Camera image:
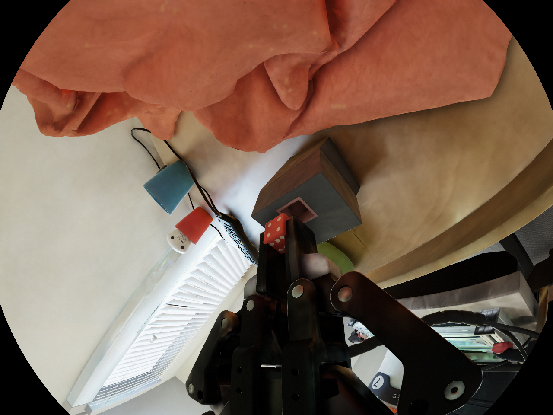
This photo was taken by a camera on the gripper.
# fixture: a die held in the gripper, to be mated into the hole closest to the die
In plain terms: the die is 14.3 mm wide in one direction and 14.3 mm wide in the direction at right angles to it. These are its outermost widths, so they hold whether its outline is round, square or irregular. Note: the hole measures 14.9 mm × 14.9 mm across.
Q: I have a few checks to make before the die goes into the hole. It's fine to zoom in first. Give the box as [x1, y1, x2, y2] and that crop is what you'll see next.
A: [230, 170, 330, 270]
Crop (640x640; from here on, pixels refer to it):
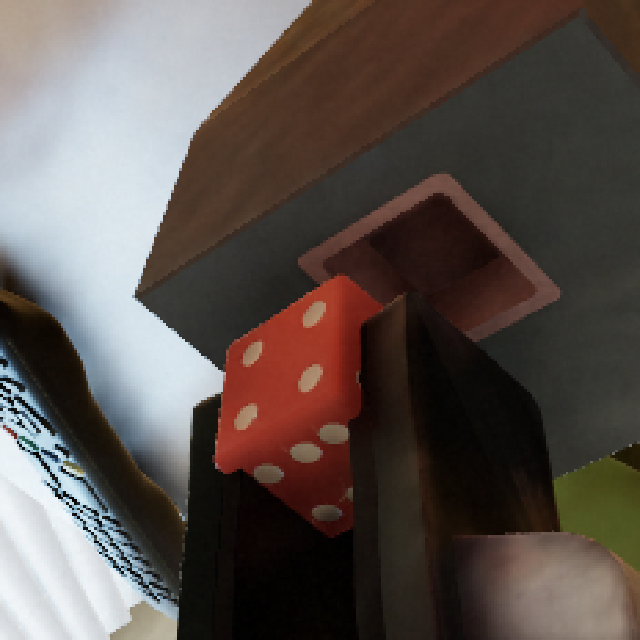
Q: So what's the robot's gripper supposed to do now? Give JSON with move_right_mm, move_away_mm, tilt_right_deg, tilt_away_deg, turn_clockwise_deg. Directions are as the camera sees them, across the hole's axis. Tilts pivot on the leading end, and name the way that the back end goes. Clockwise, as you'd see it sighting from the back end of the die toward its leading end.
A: {"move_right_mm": 7.4, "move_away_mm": -2.7, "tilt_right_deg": -6, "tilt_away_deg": 0, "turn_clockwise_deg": 0}
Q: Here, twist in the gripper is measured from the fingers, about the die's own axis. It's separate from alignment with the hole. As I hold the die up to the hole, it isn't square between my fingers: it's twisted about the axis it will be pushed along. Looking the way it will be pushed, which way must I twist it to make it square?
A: Clockwise
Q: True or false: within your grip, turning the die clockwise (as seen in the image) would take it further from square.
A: False
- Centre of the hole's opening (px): (429,278)
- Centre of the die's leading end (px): (336,350)
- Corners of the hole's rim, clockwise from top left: (317,264), (441,189), (541,292), (418,356)
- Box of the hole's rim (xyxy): [317, 189, 541, 356]
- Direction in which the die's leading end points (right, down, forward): [0.05, -0.66, 0.75]
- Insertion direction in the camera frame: [0.16, -0.64, 0.75]
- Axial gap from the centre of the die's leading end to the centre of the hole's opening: 8.6 mm
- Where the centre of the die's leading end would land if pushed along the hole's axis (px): (348,286)
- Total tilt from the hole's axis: 6°
